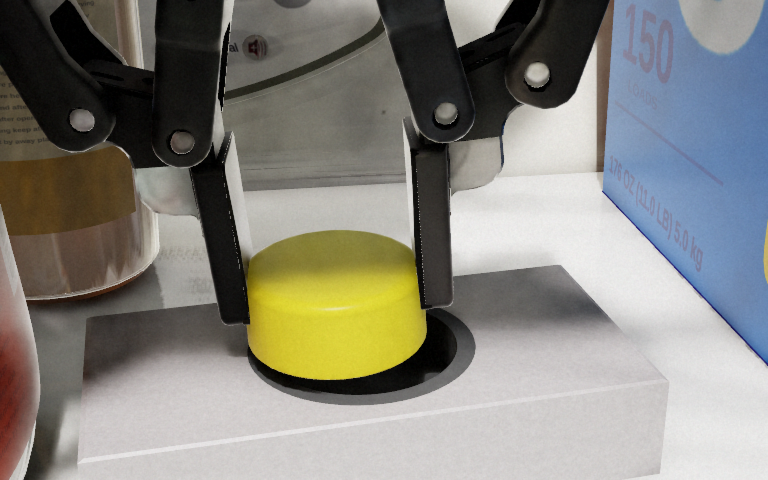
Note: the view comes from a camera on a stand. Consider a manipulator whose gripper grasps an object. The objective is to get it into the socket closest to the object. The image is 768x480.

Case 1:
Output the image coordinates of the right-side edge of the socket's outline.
x=457, y=341

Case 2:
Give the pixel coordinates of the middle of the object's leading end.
x=337, y=332

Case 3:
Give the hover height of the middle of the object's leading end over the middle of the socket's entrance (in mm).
5

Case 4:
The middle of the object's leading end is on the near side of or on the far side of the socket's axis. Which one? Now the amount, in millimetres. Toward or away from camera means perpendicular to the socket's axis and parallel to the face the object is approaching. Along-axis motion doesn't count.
4 mm to the near side

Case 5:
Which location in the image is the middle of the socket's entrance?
x=361, y=344

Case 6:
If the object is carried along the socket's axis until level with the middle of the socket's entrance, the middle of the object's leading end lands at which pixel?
x=338, y=353

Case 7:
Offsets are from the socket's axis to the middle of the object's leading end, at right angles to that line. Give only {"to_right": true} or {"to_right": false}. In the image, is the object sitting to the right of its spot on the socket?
{"to_right": false}

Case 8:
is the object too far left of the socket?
yes

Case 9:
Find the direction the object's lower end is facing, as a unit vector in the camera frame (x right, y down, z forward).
[0.03, 0.90, 0.43]

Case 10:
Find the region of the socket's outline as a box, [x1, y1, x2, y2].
[266, 301, 456, 394]

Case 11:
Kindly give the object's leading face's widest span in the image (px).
179

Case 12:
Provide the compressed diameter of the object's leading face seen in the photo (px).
90

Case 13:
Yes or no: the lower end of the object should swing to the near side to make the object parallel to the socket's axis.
Yes

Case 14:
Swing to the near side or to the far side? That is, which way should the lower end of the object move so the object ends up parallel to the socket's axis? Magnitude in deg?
2 degrees to the near side

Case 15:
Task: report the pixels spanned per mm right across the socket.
4.4

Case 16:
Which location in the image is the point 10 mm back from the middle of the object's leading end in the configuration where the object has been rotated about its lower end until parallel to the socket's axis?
x=336, y=291

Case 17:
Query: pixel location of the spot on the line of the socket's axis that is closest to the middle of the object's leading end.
x=361, y=323
